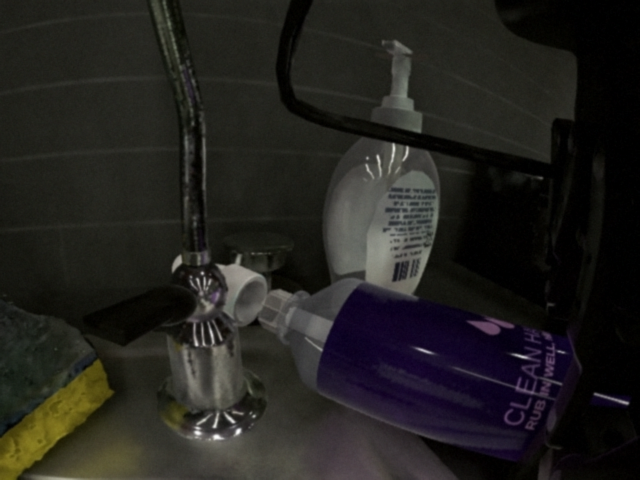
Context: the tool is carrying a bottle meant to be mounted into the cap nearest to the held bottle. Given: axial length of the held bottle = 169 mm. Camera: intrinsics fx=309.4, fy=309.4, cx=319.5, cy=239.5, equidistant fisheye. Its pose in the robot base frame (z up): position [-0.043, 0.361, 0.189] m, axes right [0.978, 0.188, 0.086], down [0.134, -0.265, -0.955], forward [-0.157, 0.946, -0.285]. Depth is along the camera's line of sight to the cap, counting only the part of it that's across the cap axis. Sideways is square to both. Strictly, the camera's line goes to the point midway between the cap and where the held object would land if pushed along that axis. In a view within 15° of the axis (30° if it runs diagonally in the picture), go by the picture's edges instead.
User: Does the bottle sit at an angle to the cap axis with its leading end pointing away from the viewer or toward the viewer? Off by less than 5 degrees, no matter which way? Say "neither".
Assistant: neither
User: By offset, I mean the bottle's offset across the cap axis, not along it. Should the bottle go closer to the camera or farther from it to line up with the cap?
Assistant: Closer
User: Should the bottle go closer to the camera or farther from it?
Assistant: Closer
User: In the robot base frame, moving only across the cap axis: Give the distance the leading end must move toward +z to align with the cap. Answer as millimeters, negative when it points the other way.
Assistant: 0.8
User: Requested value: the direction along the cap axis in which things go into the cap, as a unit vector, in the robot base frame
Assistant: [-0.95, 0.32, 0.05]
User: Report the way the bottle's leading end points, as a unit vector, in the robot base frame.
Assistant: [-0.94, 0.33, 0.02]
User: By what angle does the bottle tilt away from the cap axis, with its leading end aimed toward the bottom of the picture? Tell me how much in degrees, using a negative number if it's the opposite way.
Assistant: 0.9
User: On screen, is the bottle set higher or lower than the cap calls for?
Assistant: higher
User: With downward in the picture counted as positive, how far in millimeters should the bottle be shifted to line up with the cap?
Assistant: +1.1 mm
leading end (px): (271, 308)
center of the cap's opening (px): (250, 301)
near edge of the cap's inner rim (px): (238, 295)
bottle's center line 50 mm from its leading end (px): (377, 351)
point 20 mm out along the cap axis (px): (287, 318)
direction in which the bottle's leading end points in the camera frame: [-0.86, -0.23, 0.46]
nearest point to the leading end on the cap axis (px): (267, 309)
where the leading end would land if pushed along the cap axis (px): (254, 300)
